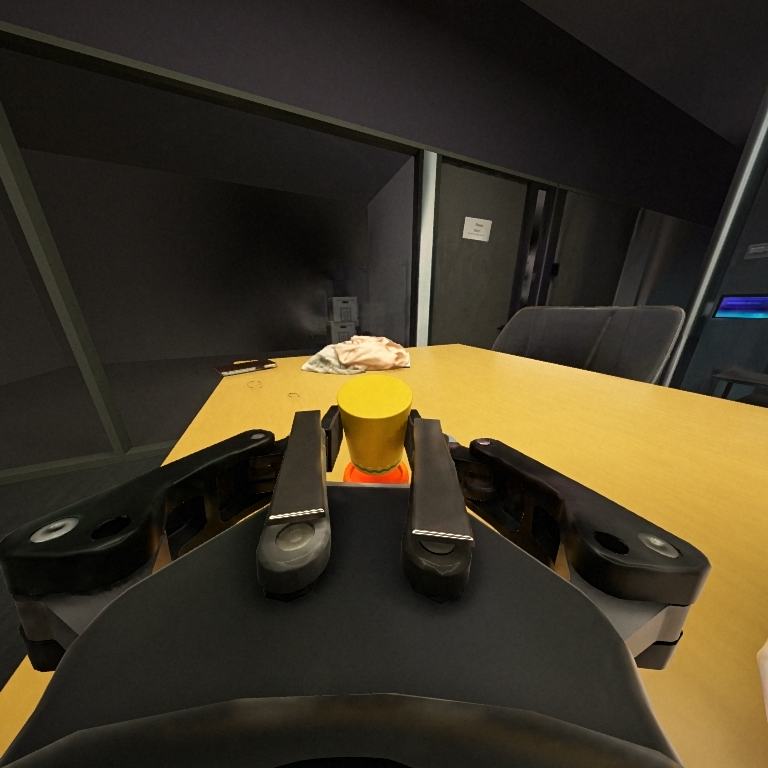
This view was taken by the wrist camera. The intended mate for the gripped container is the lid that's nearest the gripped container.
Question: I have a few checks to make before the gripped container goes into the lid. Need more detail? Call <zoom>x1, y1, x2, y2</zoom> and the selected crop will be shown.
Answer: <zoom>270, 330, 510, 570</zoom>
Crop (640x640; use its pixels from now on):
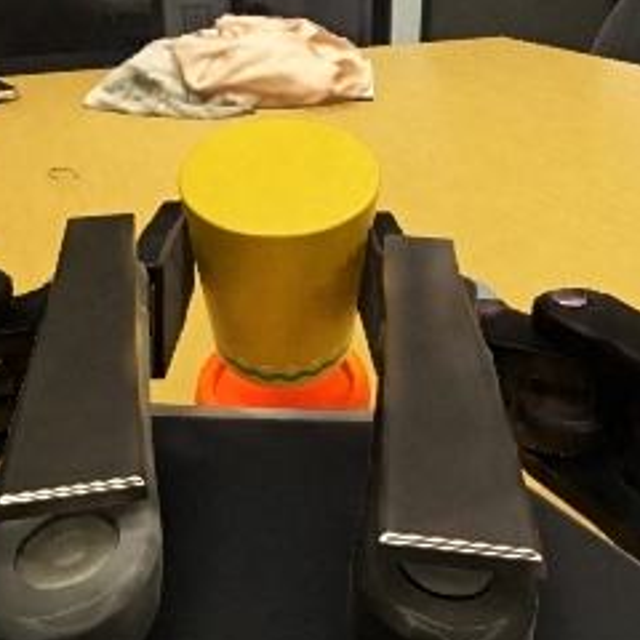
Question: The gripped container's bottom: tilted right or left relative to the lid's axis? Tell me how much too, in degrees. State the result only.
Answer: 0°
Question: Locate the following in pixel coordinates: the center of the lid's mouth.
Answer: [283, 376]
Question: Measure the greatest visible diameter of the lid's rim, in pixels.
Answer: 138
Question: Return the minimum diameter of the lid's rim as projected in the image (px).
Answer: 91
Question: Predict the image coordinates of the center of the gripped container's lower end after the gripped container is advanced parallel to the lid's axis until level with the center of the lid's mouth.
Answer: [285, 409]
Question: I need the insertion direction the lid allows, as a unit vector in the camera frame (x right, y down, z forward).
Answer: [0.00, 0.95, 0.31]
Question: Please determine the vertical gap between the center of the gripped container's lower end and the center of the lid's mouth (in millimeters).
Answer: 24.0
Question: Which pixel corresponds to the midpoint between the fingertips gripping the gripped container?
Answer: [278, 248]
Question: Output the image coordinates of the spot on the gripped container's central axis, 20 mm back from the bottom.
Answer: [282, 272]
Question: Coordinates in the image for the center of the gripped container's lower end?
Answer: [283, 331]
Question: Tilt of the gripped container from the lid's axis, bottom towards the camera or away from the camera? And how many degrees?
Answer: 14° away
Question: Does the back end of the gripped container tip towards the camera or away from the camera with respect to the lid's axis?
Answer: towards
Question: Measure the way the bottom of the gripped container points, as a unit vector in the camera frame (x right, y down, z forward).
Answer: [0.00, 0.84, 0.54]
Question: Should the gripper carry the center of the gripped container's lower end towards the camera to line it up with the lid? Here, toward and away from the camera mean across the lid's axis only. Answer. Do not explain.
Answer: no
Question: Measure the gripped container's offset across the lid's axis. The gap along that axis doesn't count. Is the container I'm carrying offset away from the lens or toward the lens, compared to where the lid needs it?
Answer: It's offset toward the lens.
